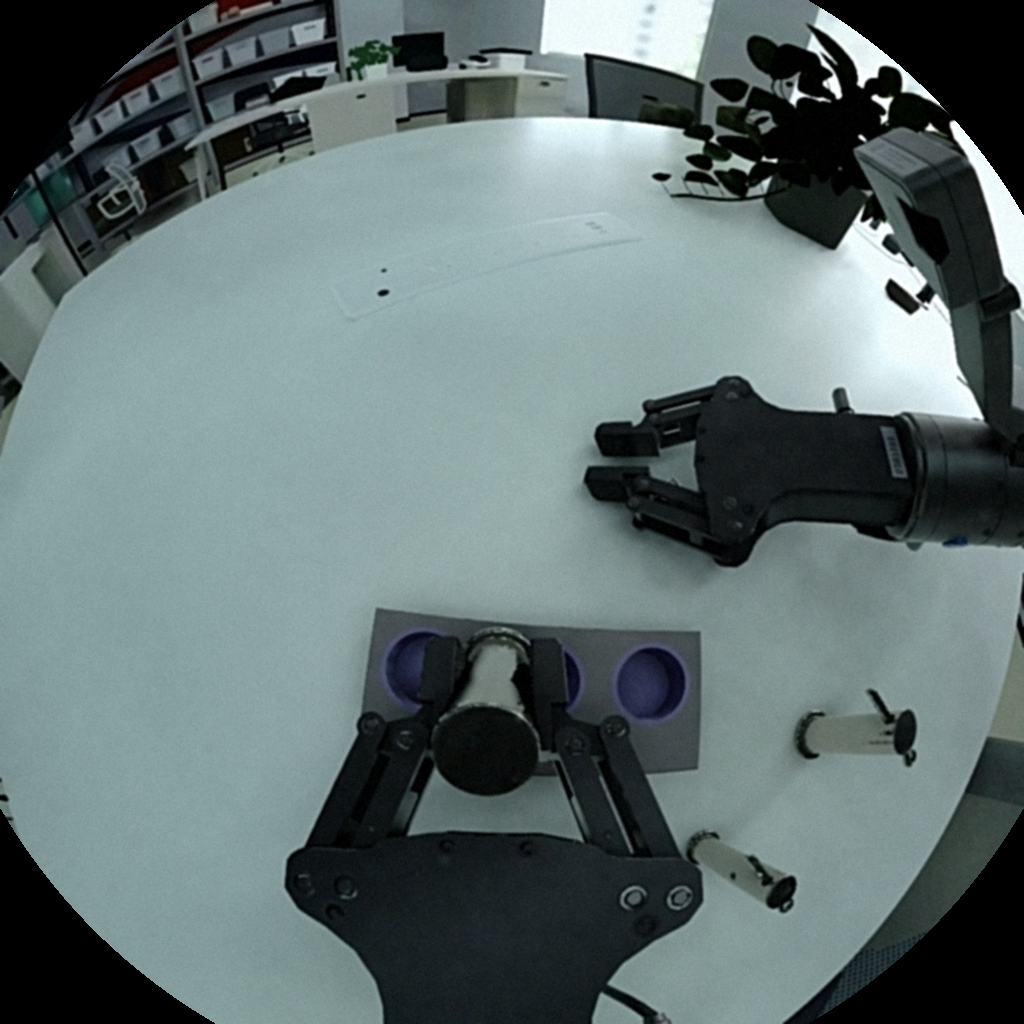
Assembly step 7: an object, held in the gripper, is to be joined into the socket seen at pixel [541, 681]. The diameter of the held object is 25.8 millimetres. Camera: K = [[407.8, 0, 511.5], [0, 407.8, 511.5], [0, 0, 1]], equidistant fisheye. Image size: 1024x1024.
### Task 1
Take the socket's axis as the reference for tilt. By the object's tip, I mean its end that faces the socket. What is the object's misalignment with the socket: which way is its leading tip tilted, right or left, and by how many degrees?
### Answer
Right, 3.2 degrees
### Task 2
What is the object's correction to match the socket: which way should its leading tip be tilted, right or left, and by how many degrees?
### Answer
Left, 3.2 degrees
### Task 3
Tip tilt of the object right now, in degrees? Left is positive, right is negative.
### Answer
-3.2°
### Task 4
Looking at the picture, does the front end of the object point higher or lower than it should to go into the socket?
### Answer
higher
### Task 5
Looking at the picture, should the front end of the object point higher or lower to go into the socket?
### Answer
lower
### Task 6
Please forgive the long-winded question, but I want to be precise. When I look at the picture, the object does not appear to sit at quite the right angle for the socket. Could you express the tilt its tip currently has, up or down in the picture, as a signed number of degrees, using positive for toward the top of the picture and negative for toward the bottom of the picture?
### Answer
+18.2°
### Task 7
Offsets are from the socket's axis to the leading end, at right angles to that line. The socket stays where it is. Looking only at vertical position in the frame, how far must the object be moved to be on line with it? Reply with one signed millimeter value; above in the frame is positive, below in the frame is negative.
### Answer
-5.5 mm
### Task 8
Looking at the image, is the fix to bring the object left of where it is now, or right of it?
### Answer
The fix is to bring it right.
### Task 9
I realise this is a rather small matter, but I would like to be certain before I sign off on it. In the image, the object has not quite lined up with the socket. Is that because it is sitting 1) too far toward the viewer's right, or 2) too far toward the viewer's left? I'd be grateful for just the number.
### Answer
2
